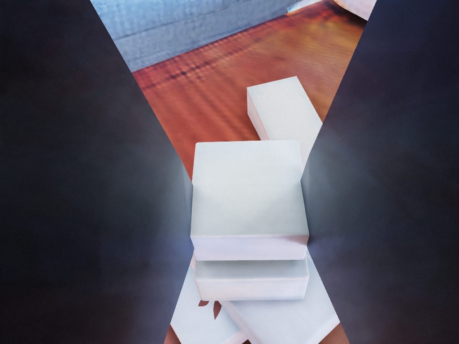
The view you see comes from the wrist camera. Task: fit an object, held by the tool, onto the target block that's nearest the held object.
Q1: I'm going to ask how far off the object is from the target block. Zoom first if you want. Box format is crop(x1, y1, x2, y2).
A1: crop(160, 154, 350, 344)
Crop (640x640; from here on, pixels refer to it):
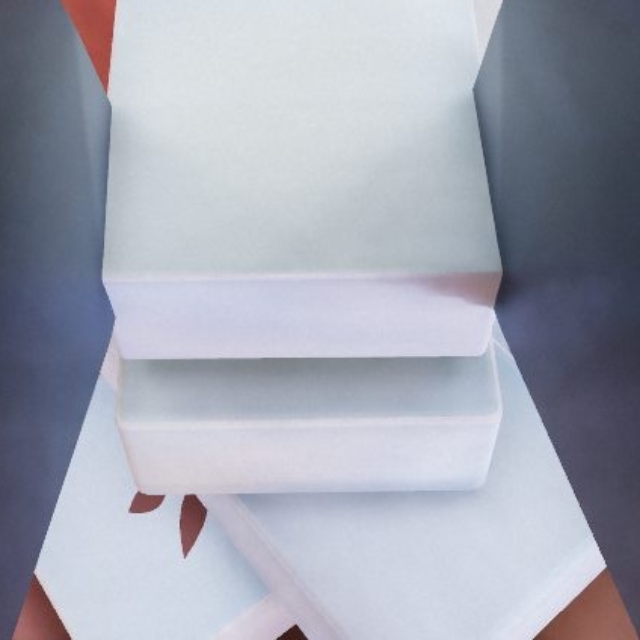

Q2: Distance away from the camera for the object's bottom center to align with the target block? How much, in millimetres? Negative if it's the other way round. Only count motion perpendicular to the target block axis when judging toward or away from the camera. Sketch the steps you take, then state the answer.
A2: Bottom at (297, 195), target block at (301, 256)
Gap along the axis ≈ 3.5 mm
Pushed straight on, it lands at (298, 217)
Its miss has a component of 39.1 px farther from the camera
Scale that way ≈ 9.83 px/mm
Offset = 39.1 / 9.83 = 4.0 mm
Answer: -4.0

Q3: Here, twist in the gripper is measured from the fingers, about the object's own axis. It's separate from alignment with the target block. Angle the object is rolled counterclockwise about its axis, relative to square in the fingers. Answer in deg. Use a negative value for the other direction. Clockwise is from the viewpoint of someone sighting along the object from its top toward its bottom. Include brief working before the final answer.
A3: Across its bottom, its midline runs from (130, 198) to (468, 192)
Square in the fingers, that would run from (130, 202) to (467, 187)
So it's rolled about 2° clockwise
Answer: -2

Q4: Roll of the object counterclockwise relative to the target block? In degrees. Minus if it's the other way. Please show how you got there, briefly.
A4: Across its bottom, its midline runs from (130, 198) to (468, 192)
Matched to the target block, that would run from (130, 201) to (467, 189)
So it's rolled about 1° clockwise
Answer: -1

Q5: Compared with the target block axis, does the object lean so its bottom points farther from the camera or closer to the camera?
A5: farther

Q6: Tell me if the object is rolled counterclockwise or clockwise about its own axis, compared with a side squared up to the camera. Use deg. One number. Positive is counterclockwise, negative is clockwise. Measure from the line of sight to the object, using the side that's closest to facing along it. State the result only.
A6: -1
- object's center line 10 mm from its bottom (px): (295, 131)
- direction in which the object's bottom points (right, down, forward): [0.06, 0.59, 0.80]
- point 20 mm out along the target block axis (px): (296, 112)
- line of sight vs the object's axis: 30°
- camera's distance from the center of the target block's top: 10.4 cm
